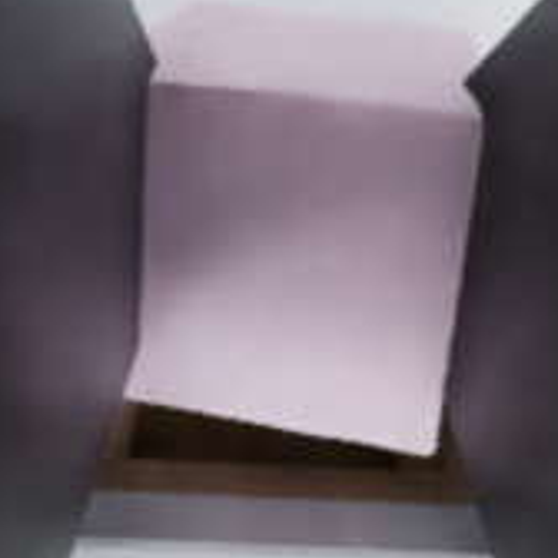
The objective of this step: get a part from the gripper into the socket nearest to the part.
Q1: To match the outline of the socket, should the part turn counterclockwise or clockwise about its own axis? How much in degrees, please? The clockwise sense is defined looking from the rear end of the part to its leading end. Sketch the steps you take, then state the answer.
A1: Across its leading end, its midline runs from (142, 307) to (438, 358)
Matched to the socket, that would run from (135, 322) to (436, 341)
So it's rolled about 11° clockwise
Final answer: 11 degrees counterclockwise
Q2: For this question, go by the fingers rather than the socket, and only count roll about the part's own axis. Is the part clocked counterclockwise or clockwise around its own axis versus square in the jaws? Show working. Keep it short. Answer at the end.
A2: Across its leading end, its midline runs from (142, 307) to (438, 358)
Square in the fingers, that would run from (135, 322) to (436, 341)
So it's rolled about 11° clockwise
Final answer: Clockwise
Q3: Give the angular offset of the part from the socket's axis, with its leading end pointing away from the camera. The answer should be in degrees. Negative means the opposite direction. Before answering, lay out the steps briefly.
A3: Leading end at (286, 331)
30 mm back along its center line: (308, 85)
If it were straight, that would be at (304, 88)
The difference has a component of 3.5 px farther from the camera
At about 3.28 px/mm, that's 3.5 / 3.28 = 1.1 mm
Its rear end leans asin(1.1 / 30) = 2° that way, so its leading end points closer to the camera
Final answer: -2
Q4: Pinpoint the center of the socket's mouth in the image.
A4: (272, 353)
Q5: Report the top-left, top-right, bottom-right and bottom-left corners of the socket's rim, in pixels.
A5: (142, 266), (404, 279), (451, 473), (86, 456)
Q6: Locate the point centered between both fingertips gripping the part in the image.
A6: (283, 174)
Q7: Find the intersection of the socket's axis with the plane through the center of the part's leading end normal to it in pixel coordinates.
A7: (274, 328)
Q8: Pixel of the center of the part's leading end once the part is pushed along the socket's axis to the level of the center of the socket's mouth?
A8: (285, 356)
